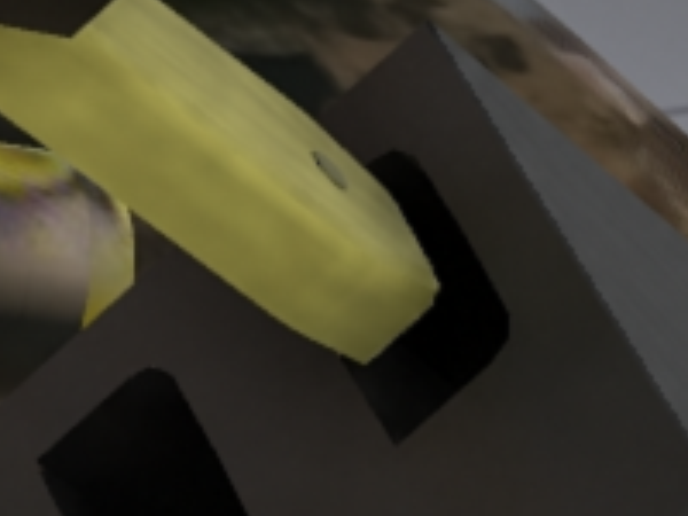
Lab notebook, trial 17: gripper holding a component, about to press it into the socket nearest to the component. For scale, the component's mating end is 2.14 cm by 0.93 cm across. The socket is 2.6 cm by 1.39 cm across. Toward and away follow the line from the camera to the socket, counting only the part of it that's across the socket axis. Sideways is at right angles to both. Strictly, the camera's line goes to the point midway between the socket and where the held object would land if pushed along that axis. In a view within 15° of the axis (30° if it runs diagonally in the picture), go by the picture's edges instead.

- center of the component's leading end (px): [387, 284]
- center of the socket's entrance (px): [397, 288]
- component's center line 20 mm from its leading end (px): [226, 164]
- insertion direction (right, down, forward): [0.58, 0.44, 0.69]
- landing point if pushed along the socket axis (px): [395, 291]
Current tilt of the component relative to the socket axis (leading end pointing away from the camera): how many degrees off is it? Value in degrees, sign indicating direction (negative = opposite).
-1
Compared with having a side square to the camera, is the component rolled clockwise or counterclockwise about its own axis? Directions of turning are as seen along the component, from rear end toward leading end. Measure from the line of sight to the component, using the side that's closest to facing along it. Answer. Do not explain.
clockwise
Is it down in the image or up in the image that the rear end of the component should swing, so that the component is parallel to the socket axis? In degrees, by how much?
1 deg up
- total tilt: 2 deg
